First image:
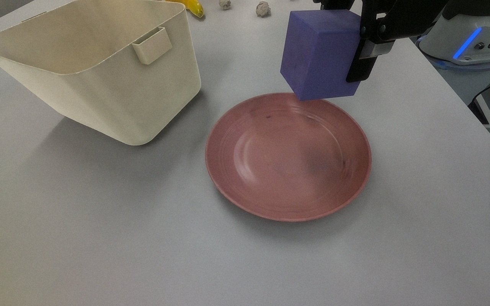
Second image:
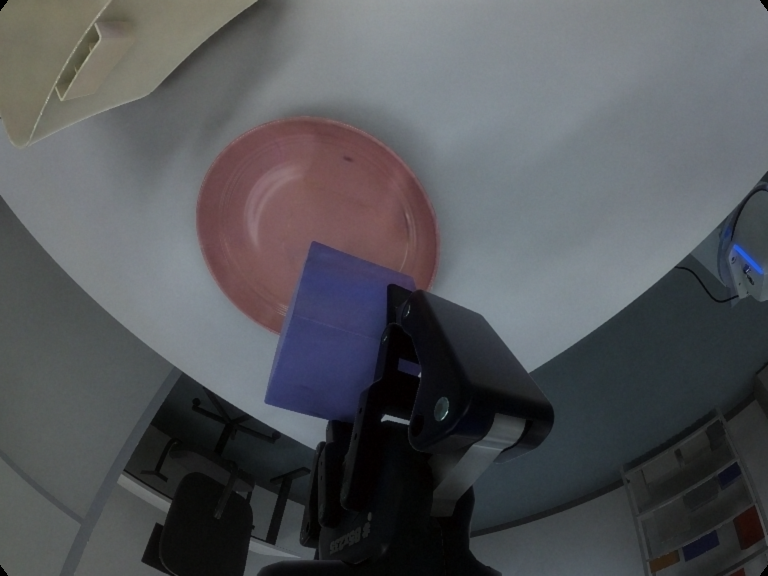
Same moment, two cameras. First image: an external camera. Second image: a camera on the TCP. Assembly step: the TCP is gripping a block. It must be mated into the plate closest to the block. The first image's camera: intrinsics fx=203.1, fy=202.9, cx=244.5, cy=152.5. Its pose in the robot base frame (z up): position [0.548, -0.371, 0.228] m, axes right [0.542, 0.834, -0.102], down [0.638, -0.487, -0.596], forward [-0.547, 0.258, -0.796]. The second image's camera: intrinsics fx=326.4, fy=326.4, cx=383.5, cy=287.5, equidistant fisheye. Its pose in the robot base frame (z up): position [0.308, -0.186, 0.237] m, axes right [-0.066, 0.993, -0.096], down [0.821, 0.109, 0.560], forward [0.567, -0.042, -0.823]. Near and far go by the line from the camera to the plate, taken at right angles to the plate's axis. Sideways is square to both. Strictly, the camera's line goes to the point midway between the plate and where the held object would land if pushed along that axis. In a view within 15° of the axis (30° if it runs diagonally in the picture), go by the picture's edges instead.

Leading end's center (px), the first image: (314, 83)
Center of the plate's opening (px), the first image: (283, 141)
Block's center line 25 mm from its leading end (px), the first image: (321, 59)
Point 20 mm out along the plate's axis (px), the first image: (284, 130)
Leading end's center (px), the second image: (344, 301)
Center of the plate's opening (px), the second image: (306, 251)
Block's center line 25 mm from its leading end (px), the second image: (342, 330)
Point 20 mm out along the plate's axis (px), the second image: (297, 264)
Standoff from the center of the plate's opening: 62.2 mm
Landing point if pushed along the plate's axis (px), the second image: (361, 250)
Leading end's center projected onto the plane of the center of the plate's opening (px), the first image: (306, 124)

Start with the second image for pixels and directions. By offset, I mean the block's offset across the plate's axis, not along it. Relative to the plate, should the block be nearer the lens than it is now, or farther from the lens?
Farther

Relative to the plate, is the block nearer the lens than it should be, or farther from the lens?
Nearer

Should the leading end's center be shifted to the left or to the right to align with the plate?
Left

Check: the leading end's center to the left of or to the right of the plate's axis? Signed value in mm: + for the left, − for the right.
-36.8

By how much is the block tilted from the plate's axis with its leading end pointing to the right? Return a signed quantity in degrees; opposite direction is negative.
-8

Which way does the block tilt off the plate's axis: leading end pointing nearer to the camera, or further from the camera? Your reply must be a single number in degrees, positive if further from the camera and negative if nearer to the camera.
4

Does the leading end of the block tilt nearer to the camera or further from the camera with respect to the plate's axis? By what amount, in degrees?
Further, 4 degrees

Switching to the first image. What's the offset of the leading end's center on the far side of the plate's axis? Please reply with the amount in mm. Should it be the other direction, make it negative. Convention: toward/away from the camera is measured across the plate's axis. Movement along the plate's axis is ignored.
34.3

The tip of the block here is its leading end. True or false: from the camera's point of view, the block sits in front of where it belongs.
False

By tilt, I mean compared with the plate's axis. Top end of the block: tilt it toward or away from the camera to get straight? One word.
toward
